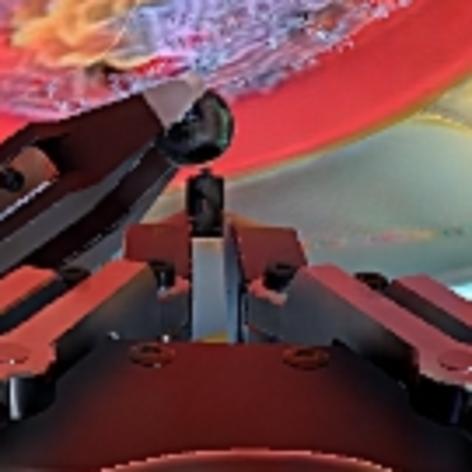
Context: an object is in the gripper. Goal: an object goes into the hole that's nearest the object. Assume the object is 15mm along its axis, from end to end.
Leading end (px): (206, 167)
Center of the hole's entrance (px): (201, 154)
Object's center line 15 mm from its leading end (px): (204, 238)
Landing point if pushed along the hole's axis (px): (201, 150)
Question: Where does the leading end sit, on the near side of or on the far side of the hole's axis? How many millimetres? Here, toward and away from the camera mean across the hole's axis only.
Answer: Near side, 2.2 mm
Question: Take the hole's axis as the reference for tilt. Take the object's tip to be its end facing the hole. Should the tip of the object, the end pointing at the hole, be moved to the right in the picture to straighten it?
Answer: No
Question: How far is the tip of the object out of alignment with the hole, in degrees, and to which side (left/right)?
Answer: 17 degrees, right
